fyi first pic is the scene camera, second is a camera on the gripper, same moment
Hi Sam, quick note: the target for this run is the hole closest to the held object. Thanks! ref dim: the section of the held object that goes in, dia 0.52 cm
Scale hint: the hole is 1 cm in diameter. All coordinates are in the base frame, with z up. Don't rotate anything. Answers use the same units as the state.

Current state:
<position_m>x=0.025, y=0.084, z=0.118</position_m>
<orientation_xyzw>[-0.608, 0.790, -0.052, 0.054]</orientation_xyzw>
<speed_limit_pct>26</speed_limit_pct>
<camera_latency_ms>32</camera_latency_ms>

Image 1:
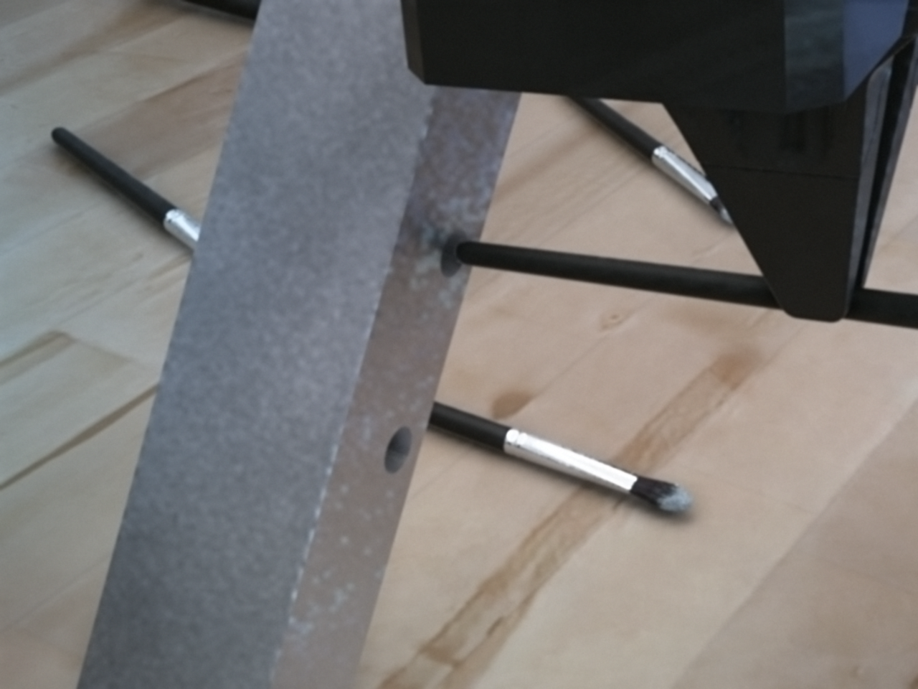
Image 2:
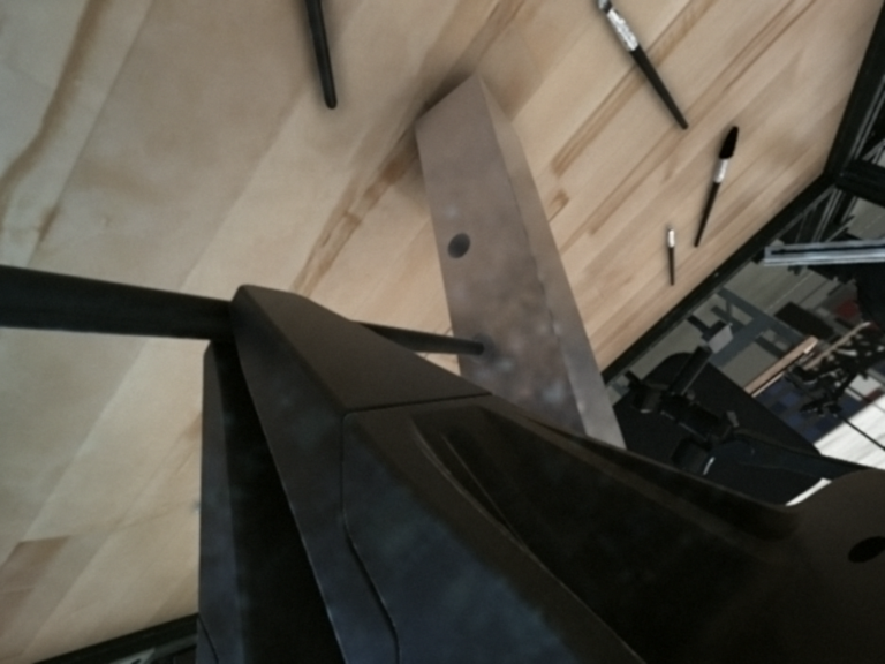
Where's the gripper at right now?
x=0.025, y=0.084, z=0.118
